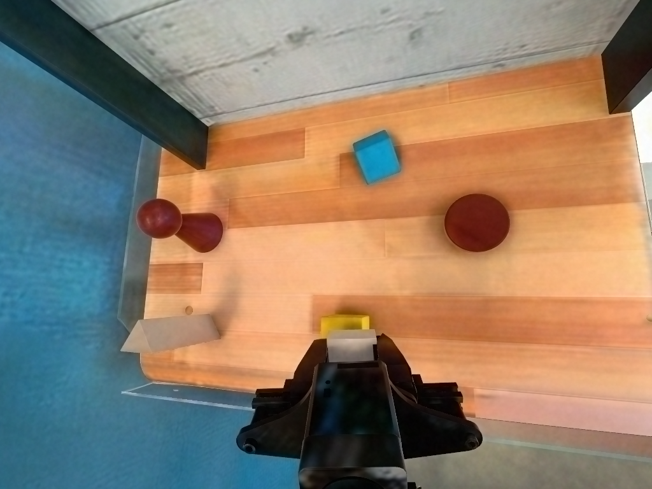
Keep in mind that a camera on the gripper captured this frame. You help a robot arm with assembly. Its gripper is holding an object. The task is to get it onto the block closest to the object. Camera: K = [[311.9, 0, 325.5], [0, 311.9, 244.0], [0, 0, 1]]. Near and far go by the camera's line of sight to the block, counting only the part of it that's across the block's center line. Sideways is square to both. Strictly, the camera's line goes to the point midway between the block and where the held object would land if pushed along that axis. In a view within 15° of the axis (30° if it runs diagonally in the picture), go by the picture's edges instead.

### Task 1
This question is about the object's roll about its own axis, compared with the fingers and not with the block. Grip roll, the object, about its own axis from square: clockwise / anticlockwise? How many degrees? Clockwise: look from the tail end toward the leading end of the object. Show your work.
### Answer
Across its leading end, its midline runs from (329,352) to (375,351)
Square in the fingers, that would run from (329,352) to (375,350)
So it's rolled about 2° clockwise
Answer: 2 degrees clockwise

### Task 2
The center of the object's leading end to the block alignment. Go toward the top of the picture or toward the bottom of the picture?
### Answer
up

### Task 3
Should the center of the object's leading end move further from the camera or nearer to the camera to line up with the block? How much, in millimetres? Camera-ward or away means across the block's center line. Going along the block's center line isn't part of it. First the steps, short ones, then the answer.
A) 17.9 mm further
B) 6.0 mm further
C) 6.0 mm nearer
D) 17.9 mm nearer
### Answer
Leading end at (352,351), block at (340,339)
Gap along the axis ≈ 12.0 mm
Pushed straight on, it lands at (356,348)
Its miss has a component of 8.7 px nearer to the camera
Scale that way ≈ 1.44 px/mm
Offset = 8.7 / 1.44 = 6.0 mm
Answer: B

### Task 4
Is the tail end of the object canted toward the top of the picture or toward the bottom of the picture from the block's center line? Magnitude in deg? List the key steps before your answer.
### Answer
Leading end at (352,351)
10 mm back along its center line: (352,359)
If it were straight, that would be at (348,354)
The difference has a component of 6.1 px toward the bottom of the picture
At about 1.78 px/mm, that's 6.1 / 1.78 = 3.4 mm
Its tail end leans asin(3.4 / 10) = 20° that way, so its leading end points toward the top of the picture
Answer: 20 degrees down

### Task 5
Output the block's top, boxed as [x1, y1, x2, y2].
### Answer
[319, 316, 362, 363]

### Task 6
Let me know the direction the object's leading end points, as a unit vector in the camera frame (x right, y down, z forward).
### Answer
[0.07, -0.10, 0.99]
